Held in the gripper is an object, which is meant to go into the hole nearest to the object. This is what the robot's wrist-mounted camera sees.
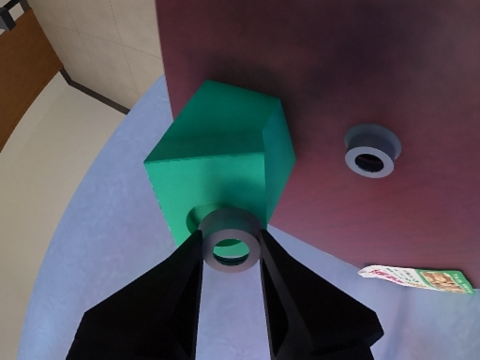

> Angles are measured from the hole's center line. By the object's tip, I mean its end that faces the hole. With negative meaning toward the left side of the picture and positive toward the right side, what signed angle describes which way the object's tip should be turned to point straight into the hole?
+2°
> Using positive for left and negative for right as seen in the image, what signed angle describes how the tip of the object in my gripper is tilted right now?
2°
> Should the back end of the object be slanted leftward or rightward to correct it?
It should be slanted leftward.
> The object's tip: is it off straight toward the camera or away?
Away, by 13°.
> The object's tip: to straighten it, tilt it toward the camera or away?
Toward, by 13°.
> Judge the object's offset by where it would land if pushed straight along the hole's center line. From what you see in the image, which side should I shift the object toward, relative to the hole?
The left
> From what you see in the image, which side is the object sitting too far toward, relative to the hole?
The right
